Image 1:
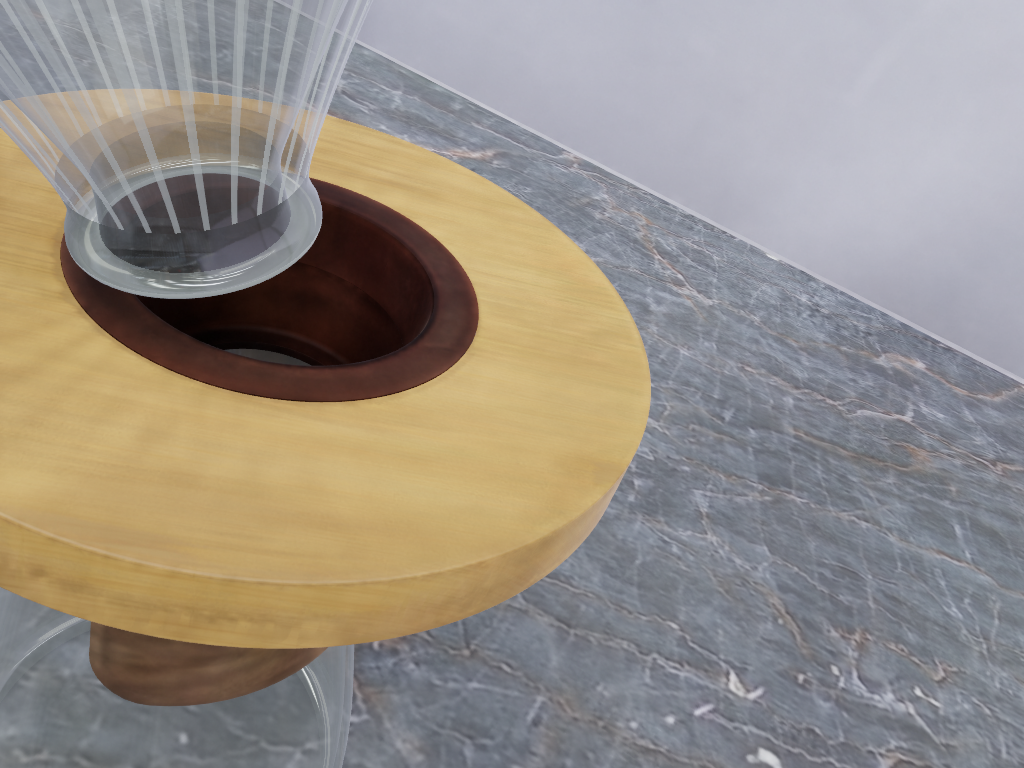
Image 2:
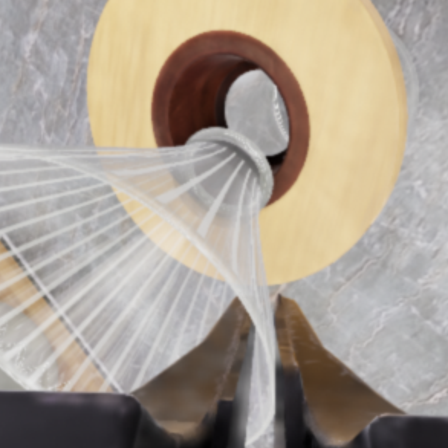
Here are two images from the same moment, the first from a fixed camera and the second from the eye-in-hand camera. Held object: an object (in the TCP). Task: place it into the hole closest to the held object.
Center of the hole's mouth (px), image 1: [285, 266]
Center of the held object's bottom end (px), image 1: [199, 226]
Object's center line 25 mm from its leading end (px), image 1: [163, 50]
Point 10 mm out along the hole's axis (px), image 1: [295, 209]
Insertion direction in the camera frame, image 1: [-0.29, 0.76, 0.58]
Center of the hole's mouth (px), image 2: [225, 126]
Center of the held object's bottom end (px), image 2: [227, 172]
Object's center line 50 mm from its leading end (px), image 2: [152, 259]
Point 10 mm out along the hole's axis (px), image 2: [211, 131]
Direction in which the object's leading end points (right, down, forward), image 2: [0.35, -0.60, 0.72]
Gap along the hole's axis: 8.5 mm
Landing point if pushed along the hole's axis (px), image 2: [239, 166]
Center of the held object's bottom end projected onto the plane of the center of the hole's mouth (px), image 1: [193, 276]

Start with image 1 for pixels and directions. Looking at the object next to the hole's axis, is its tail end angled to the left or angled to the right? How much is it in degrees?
Left, 14°

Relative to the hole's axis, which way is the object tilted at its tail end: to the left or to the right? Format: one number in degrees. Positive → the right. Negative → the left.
-14

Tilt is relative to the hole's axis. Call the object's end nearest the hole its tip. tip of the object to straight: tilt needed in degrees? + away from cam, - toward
-5°

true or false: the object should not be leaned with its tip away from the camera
true

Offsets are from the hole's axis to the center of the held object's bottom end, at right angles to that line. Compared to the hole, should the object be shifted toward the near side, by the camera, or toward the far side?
Toward the far side, 6.9 mm.

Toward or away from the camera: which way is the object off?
Toward the camera

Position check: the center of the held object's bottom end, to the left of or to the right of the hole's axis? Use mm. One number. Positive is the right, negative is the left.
-12.6

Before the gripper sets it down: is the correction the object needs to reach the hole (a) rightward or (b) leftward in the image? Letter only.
a
